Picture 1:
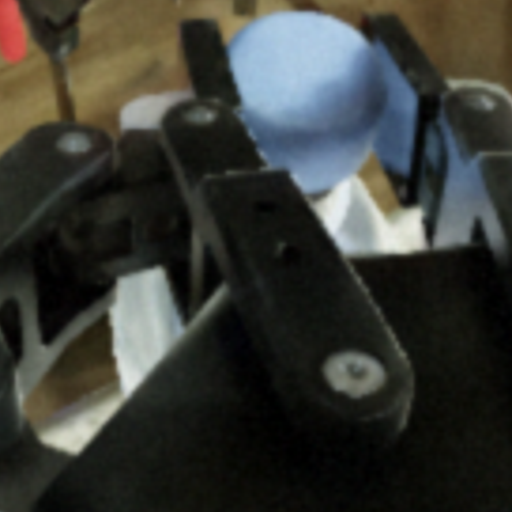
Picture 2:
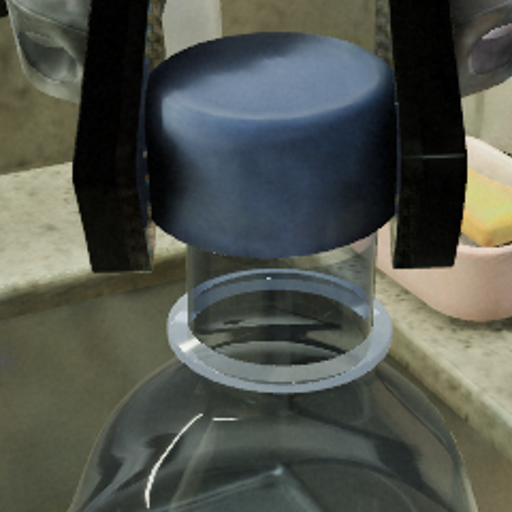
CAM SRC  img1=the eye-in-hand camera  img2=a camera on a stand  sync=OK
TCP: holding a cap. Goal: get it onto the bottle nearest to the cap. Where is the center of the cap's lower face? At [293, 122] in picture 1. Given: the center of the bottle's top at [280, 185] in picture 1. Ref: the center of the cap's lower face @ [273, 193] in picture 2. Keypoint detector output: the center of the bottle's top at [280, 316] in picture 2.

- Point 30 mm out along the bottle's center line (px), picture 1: [295, 104]
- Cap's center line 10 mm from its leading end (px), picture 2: [271, 119]
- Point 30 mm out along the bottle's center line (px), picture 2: [285, 103]
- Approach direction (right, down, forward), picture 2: [-0.02, 0.89, 0.45]
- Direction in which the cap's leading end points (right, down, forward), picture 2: [0.02, 0.87, 0.50]
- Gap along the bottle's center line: 19 mm
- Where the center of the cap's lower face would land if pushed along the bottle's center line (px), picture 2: [270, 328]
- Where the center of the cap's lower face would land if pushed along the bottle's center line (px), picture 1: [284, 172]

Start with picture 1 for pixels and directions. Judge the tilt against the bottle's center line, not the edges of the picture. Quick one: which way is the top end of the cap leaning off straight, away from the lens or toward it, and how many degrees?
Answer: Away from the lens, 3°

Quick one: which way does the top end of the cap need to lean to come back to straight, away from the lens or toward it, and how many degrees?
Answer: Toward the lens, 3°

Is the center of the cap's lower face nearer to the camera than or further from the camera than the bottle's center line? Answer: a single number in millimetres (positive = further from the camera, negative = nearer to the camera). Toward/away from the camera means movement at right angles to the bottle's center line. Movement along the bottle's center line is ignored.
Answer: 3

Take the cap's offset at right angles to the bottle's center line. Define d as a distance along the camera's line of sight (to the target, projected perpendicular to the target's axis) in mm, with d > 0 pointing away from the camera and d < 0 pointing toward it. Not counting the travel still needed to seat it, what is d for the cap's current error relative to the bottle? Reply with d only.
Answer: 3

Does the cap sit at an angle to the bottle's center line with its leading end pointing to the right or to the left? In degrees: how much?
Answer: 1 degree left

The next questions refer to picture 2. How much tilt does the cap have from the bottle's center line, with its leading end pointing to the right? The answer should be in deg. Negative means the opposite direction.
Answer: 2

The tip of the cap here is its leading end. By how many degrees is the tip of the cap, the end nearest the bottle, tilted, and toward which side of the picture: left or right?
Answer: 2° to the right

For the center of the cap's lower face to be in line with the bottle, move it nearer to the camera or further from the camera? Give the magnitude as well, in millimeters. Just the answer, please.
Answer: 3 mm further

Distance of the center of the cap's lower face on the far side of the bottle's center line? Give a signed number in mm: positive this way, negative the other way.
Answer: -3
